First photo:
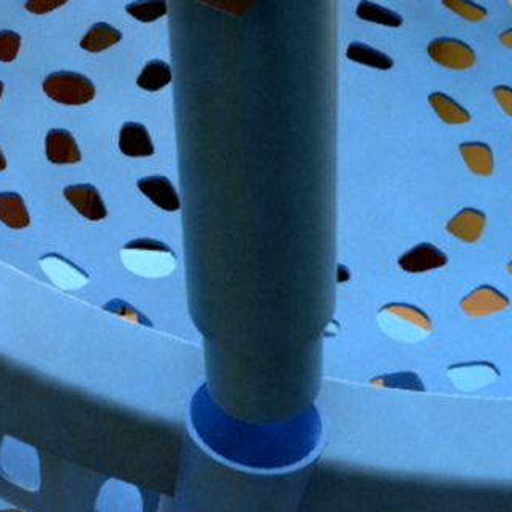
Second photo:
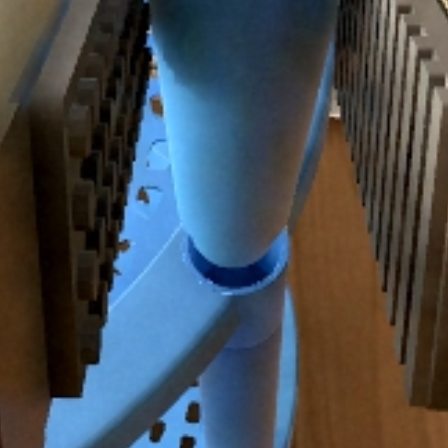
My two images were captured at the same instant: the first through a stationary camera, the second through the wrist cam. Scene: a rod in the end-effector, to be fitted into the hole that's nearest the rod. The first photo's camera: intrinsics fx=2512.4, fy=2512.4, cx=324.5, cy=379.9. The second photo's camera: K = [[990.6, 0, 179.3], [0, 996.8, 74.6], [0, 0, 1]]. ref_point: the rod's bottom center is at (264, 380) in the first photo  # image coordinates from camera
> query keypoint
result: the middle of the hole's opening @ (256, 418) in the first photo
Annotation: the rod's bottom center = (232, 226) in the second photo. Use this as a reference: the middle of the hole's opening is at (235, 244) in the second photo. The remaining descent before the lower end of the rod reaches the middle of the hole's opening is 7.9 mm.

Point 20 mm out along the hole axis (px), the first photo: (281, 324)
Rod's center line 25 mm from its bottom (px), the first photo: (260, 268)
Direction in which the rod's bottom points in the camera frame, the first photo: [0.00, 0.62, 0.78]
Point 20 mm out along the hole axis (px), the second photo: (234, 195)
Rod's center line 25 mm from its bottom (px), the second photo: (234, 188)
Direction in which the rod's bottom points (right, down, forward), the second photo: [0.04, 0.41, 0.91]
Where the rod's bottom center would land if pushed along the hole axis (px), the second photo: (233, 244)
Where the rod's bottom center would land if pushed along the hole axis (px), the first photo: (254, 416)

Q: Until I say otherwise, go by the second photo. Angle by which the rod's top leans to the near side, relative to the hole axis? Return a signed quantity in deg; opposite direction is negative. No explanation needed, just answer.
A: 13

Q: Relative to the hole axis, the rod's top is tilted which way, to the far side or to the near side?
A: Near side

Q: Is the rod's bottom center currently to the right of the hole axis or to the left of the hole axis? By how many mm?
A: 0.4 mm left

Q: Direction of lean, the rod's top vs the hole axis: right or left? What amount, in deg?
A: 1° right

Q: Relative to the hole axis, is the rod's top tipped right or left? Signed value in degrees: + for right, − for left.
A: 1

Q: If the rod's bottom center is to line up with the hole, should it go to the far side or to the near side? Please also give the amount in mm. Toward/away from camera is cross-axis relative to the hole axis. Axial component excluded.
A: 0.1 mm to the far side

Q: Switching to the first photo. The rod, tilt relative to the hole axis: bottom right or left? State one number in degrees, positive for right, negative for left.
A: 10

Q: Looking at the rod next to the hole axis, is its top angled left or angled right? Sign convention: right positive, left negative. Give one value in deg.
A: -10
